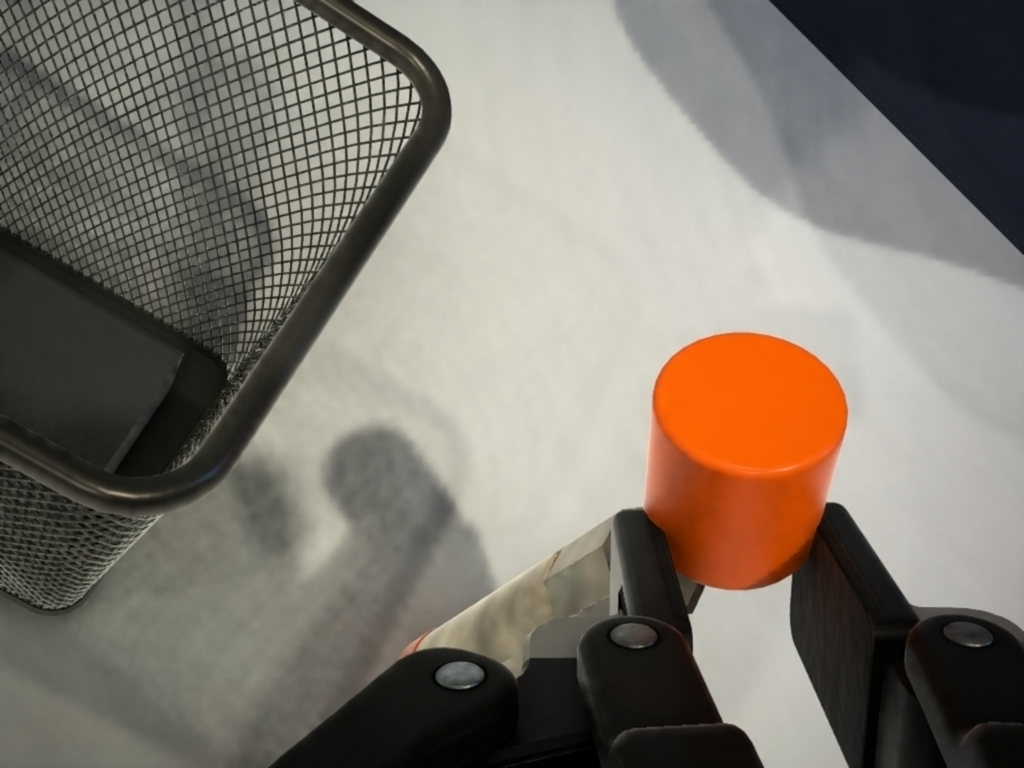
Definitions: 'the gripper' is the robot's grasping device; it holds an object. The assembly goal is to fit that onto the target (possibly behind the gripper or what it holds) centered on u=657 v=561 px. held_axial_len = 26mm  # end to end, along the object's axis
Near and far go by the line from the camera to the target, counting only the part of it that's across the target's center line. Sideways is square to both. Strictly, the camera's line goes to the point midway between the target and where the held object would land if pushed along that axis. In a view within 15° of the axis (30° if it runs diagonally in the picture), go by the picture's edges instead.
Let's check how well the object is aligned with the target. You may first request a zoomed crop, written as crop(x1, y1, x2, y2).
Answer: crop(490, 210, 980, 700)
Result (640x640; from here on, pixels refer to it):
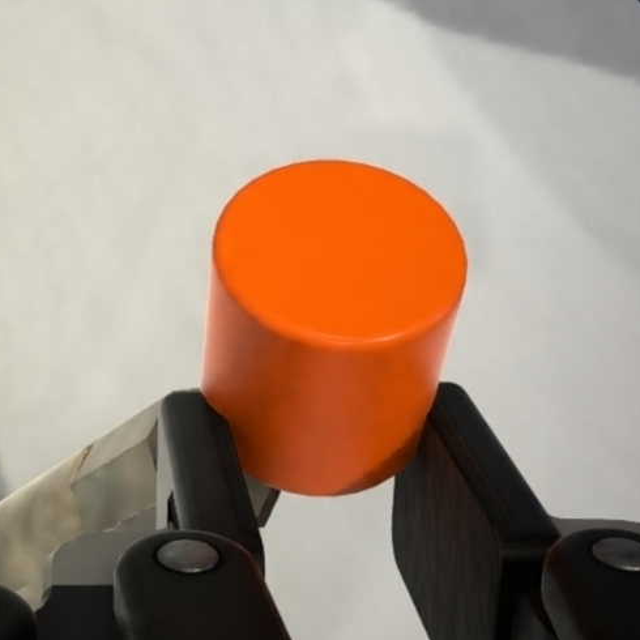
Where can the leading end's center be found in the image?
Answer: (311, 405)
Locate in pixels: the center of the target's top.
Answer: (219, 458)
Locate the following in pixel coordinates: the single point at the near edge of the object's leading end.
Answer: (229, 465)
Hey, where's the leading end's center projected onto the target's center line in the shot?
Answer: (312, 405)
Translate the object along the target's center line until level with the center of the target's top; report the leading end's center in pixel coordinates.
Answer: (218, 459)
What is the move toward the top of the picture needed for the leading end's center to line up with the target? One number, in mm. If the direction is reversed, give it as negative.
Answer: 0
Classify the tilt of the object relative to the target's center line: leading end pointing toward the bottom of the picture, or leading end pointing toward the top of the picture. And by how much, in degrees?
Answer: 27° down
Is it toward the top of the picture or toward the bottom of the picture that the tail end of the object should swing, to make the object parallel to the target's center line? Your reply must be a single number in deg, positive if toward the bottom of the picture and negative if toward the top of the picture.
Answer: 27
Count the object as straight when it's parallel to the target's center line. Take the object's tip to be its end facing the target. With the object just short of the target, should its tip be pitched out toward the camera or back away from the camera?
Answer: Out toward the camera
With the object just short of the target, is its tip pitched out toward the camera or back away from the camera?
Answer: Back away from the camera
